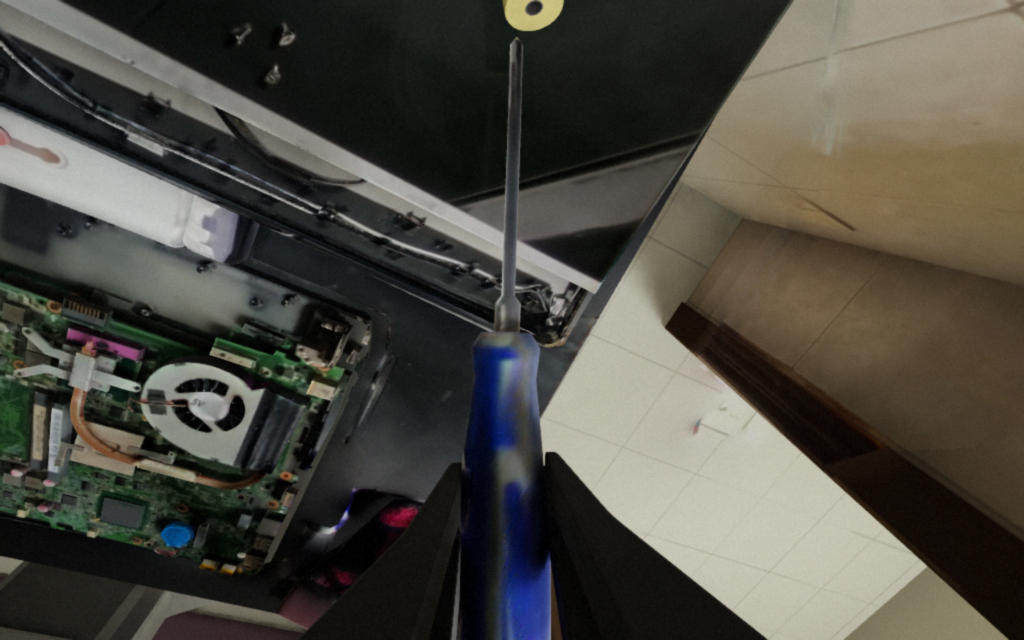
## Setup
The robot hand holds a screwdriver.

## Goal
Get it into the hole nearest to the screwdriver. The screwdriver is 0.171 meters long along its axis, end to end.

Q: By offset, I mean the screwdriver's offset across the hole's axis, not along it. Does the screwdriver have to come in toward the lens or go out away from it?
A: out

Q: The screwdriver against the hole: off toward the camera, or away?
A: toward the camera
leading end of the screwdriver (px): (516, 36)
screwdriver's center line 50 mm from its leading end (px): (512, 204)

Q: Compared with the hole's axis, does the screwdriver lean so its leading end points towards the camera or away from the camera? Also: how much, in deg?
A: away, 3°

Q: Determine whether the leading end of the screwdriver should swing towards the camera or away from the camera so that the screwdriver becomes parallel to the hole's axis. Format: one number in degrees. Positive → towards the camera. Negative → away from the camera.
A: 3

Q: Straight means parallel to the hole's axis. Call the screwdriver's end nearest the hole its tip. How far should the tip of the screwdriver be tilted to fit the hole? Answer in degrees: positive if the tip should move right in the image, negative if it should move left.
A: -9°

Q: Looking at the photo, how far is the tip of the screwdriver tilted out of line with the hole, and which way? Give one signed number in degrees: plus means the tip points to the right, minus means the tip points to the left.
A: 9°
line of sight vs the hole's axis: 50°
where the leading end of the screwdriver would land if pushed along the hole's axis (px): (511, 1)

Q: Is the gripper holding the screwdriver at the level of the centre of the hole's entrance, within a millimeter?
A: no
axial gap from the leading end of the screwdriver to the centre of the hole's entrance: 10.6 mm
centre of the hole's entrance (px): (534, 8)
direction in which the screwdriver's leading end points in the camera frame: [0.02, -1.00, 0.09]
